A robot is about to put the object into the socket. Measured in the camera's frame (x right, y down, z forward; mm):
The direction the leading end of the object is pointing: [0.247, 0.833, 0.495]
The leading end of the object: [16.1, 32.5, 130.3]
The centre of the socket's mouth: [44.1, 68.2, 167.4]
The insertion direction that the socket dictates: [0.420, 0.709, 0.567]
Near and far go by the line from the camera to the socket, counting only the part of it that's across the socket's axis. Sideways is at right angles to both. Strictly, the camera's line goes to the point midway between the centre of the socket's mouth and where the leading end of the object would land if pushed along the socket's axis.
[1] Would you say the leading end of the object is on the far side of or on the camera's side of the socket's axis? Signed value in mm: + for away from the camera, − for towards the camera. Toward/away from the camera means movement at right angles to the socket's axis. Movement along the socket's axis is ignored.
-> -5

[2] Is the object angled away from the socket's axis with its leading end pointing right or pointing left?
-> Left

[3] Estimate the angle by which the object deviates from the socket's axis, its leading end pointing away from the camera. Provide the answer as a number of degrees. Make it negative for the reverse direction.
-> -4

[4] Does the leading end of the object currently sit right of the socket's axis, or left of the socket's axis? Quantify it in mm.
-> 6 mm left
